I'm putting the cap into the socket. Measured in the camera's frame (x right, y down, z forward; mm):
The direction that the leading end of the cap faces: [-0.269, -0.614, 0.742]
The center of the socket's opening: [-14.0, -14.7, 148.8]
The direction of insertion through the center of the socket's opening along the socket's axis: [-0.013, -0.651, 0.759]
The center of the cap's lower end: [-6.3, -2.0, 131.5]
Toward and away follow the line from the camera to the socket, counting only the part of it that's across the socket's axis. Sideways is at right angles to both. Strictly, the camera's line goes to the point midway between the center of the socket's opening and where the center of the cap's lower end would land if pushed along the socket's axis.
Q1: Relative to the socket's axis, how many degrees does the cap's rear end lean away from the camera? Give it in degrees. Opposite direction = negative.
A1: -3

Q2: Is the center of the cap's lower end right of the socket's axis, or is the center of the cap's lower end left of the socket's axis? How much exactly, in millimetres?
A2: right, 7.2 mm

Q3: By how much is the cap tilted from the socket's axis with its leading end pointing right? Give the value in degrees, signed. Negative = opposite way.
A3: -15

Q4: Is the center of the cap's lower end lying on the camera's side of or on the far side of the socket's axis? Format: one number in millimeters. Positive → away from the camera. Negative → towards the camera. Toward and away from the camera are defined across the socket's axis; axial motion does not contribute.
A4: -2.4
